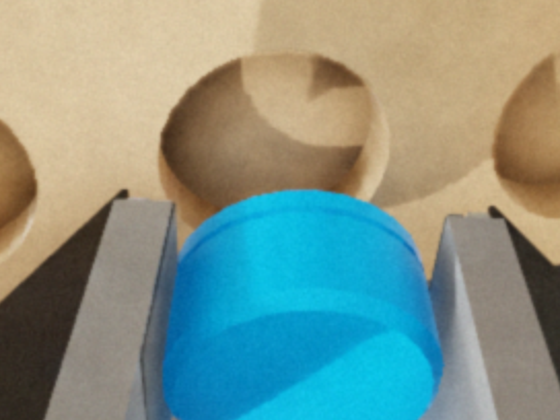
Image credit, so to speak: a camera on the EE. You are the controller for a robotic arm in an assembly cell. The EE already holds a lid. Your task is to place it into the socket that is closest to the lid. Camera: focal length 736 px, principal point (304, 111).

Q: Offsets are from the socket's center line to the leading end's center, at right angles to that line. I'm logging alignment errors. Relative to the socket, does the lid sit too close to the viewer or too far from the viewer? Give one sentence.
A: It sits too far from the viewer.
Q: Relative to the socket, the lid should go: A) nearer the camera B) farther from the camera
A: A
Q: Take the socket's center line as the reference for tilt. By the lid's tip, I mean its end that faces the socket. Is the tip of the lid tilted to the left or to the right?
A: The tip is tilted to the right.
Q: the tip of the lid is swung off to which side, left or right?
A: right
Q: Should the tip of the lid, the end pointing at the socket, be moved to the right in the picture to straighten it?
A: No
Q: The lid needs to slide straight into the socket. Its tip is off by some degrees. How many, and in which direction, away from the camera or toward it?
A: 6 degrees, toward the camera.
